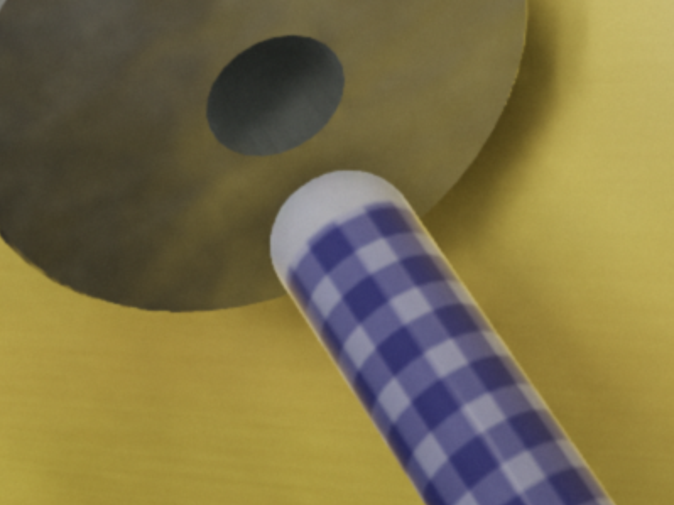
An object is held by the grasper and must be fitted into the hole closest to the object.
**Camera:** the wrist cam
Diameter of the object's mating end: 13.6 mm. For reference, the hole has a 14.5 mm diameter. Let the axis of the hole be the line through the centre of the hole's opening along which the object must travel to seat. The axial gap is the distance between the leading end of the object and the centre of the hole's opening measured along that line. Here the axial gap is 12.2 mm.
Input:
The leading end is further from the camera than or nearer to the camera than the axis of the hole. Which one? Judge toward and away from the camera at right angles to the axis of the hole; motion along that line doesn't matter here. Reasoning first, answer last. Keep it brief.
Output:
Leading end at [314, 194], hole at [277, 97]
Gap along the axis ≈ 12.2 mm
Pushed straight in, it lands at [266, 120]
Its miss has a component of 13.9 px further from the camera
Scale that way ≈ 7.47 px/mm
Offset = 13.9 / 7.47 = 1.9 mm
So: further
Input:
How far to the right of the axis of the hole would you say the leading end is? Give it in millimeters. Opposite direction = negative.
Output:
-2.1
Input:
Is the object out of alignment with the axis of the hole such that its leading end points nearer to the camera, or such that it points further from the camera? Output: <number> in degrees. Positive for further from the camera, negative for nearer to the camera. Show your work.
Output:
Leading end at [314, 194]
30 mm back along its center line: [476, 445]
If it were straight, that would be at [463, 424]
The difference has a component of 29.2 px further from the camera
At about 6.22 px/mm, that's 29.2 / 6.22 = 4.7 mm
Its rear end leans asin(4.7 / 30) = 9° that way, so its leading end points nearer to the camera
So: -9
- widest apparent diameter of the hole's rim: 147 px
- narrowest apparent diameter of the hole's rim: 110 px
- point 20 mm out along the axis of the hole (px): [361, 222]
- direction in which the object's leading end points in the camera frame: [-0.53, -0.70, 0.48]
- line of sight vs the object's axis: 56°
